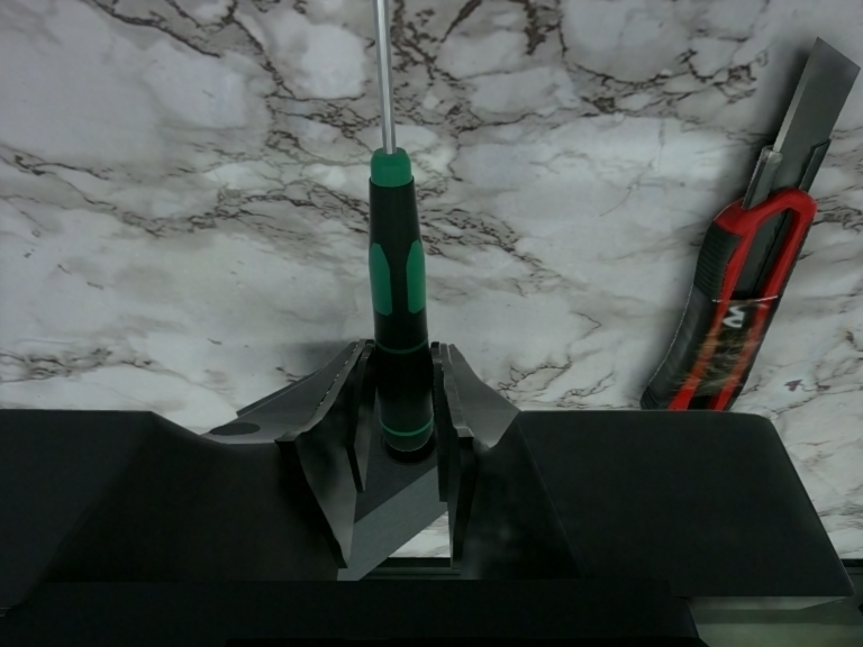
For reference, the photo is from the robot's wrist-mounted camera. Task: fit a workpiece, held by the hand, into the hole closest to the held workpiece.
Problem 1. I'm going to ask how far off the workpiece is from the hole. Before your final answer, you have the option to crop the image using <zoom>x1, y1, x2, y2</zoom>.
<zoom>300, 280, 540, 520</zoom>
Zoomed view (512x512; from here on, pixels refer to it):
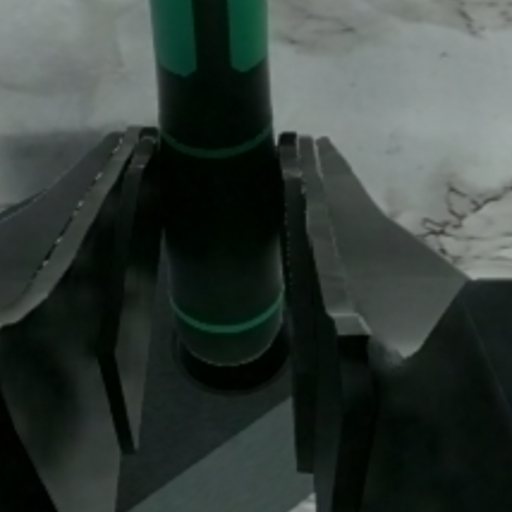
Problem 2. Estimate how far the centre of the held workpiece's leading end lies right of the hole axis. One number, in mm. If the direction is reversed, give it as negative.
-0.7
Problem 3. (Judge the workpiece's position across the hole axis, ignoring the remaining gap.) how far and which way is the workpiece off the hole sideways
0.7 mm left
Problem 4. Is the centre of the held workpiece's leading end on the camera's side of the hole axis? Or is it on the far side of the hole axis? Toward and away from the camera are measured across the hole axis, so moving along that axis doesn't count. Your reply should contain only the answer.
camera's side
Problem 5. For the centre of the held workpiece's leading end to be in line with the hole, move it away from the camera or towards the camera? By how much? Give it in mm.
away, 2.0 mm
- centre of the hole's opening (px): (234, 341)
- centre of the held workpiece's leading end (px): (229, 328)
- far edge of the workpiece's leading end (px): (226, 290)
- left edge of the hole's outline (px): (177, 346)
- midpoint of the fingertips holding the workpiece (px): (217, 133)
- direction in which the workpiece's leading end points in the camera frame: [0.01, 0.77, 0.64]
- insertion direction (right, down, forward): [0.01, 0.76, 0.65]
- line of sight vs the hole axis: 35.8 degrees
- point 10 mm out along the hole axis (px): (231, 306)
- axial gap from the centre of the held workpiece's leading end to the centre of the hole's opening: 6.5 mm
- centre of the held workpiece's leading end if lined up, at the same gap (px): (232, 318)
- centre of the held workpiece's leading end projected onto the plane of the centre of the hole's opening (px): (230, 350)
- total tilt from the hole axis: 0.8 degrees
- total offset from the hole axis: 2.1 mm
